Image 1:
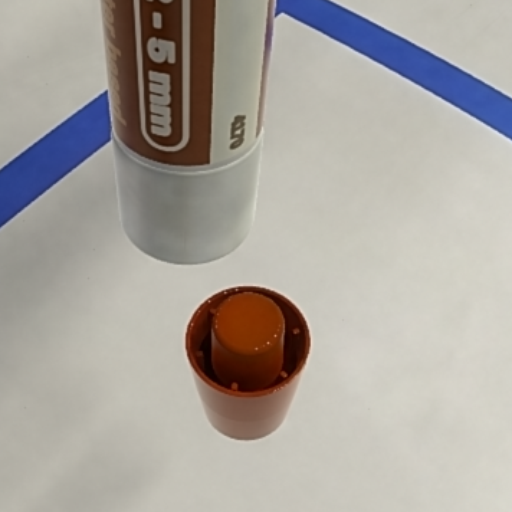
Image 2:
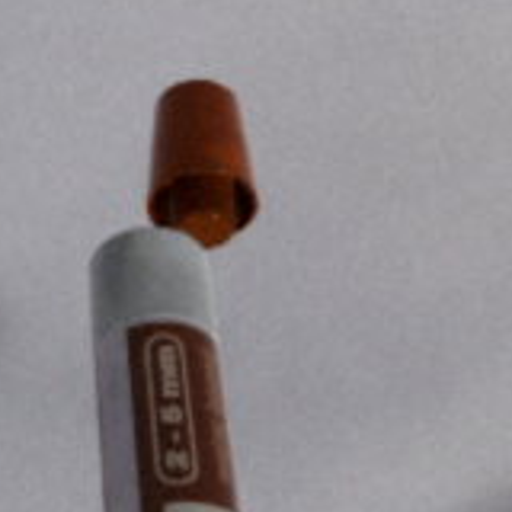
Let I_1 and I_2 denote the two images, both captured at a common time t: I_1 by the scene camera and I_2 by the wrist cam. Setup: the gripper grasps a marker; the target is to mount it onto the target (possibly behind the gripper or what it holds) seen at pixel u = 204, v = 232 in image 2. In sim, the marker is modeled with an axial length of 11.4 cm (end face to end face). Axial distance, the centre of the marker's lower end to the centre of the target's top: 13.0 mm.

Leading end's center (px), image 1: (187, 212)
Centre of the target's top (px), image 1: (248, 320)
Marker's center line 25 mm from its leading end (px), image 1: (187, 58)
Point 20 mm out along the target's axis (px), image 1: (250, 235)
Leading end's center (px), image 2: (147, 266)
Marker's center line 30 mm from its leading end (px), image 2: (164, 438)
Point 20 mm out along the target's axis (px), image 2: (209, 335)
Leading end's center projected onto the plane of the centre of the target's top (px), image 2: (146, 200)
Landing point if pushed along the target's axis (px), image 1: (192, 267)
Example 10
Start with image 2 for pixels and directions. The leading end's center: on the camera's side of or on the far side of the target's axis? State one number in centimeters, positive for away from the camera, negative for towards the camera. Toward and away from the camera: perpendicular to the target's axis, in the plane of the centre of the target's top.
-0.81
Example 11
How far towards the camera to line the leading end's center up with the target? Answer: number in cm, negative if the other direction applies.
-0.81
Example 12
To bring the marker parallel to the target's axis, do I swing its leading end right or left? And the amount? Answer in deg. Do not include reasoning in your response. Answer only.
Right, 3 degrees
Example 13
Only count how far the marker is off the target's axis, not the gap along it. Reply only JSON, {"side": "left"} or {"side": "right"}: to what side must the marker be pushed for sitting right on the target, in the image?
{"side": "right"}
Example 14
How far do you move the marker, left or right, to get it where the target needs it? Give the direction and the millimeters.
8.7 mm right
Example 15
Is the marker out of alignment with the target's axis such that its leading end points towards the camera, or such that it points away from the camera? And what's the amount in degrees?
Away, 3 degrees
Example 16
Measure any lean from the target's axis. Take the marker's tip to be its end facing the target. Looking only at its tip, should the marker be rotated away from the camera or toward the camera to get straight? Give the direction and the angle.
Toward the camera, 3°
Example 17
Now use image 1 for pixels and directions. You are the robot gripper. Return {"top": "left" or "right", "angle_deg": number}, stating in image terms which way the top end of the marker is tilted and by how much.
{"top": "right", "angle_deg": 4}
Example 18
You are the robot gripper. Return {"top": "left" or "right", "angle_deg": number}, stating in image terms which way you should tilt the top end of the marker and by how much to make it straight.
{"top": "left", "angle_deg": 4}
